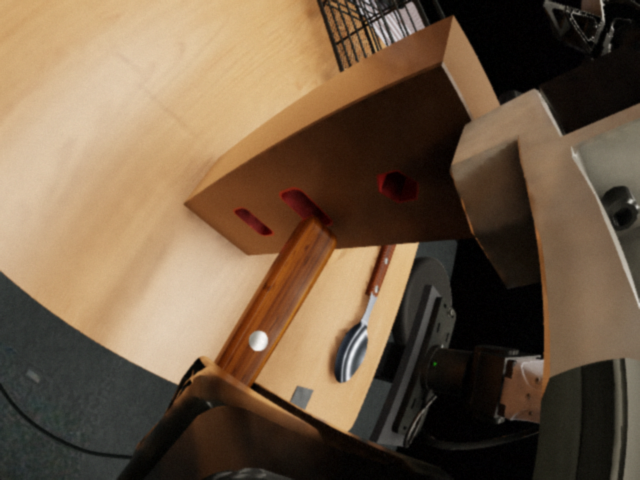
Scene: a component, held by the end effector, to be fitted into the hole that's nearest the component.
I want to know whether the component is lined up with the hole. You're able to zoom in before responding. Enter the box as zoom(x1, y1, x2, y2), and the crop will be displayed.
zoom(180, 140, 410, 370)
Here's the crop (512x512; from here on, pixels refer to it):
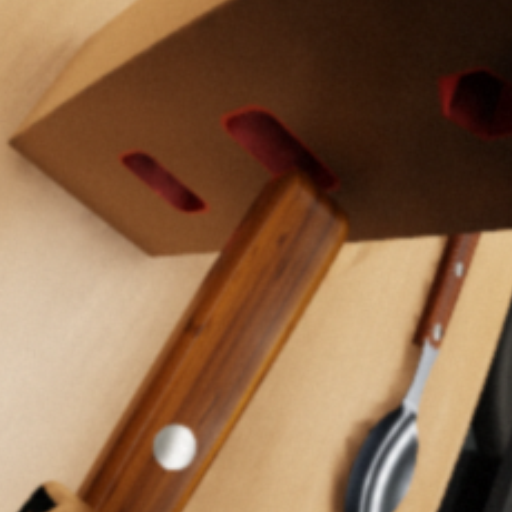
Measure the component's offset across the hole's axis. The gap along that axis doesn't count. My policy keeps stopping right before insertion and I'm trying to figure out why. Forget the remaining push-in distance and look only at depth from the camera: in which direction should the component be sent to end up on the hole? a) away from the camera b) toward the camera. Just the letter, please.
b
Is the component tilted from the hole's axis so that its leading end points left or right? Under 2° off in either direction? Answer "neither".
Right
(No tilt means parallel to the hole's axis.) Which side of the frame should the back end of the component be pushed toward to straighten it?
Right
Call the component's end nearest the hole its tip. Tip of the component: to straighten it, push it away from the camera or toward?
Toward
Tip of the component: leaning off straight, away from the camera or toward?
Away
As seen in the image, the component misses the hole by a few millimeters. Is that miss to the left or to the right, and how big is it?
To the right, 9.9 mm
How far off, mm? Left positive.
-9.9 mm
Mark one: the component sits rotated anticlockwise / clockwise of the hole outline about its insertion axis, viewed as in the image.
anticlockwise
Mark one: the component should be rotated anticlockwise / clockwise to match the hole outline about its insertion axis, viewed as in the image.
clockwise
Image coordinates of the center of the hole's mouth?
(280,153)
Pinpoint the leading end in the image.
(318,191)
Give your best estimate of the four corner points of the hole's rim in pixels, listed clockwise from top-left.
(218,121), (263,106), (343,185), (295,193)
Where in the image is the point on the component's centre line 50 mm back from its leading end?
(182,416)
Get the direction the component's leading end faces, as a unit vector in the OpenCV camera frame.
[0.45, -0.75, 0.49]
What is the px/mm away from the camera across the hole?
2.6
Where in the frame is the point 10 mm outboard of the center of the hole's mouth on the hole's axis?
(257,194)
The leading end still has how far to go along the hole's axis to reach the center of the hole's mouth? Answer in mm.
2.5 mm
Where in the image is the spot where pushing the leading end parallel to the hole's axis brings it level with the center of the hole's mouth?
(323,181)
